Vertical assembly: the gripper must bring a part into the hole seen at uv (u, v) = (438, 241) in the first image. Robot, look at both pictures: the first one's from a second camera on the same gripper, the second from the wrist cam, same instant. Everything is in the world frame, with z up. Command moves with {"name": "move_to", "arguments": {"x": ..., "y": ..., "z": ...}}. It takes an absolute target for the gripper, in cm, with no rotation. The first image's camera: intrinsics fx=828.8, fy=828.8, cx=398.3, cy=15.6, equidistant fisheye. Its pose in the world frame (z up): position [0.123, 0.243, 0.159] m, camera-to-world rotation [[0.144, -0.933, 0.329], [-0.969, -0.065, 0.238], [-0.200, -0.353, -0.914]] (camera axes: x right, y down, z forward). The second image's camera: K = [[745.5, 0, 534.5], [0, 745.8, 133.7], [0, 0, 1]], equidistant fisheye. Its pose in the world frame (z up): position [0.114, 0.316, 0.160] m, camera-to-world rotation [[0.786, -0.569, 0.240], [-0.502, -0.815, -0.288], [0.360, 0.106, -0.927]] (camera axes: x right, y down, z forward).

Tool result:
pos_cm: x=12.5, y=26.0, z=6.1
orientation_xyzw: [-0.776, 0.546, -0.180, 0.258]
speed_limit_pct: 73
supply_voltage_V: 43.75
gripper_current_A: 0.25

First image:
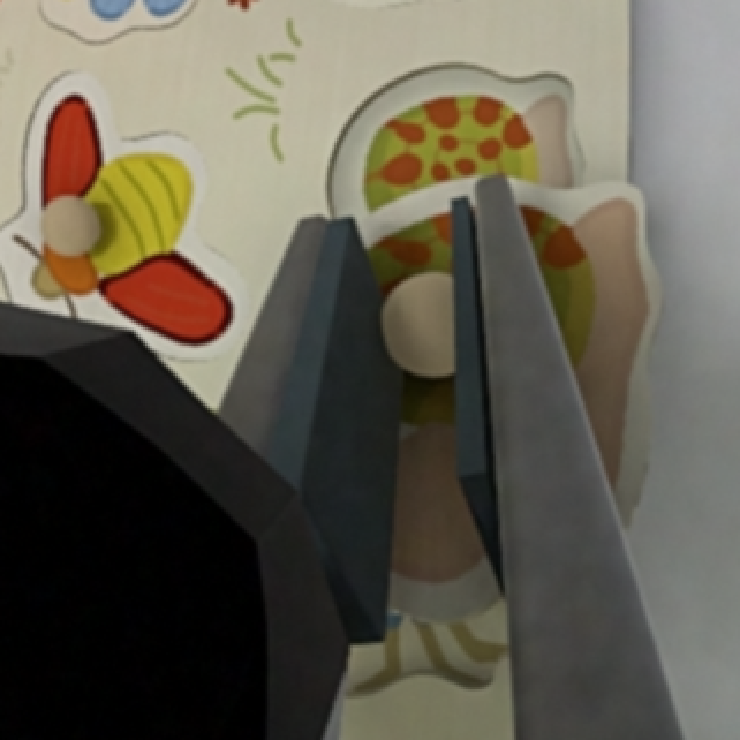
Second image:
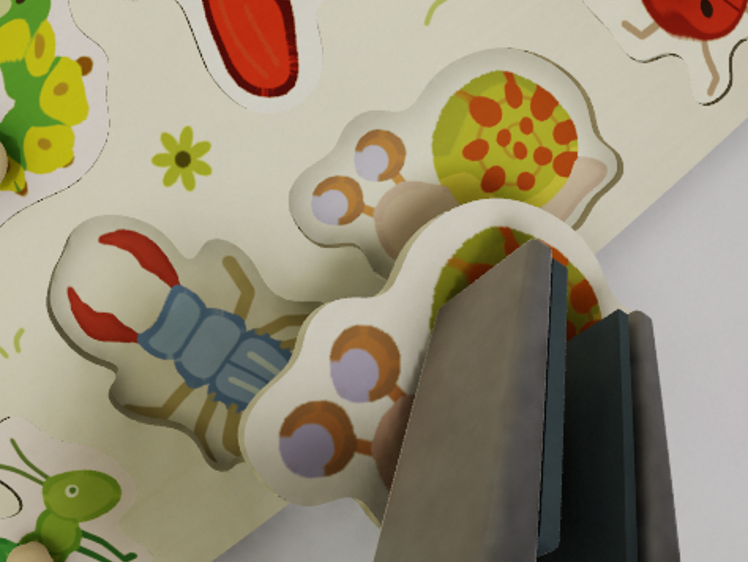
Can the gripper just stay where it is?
{"name": "move_to", "arguments": {"x": 12.5, "y": 26.0, "z": 6.1}}
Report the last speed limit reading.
73%
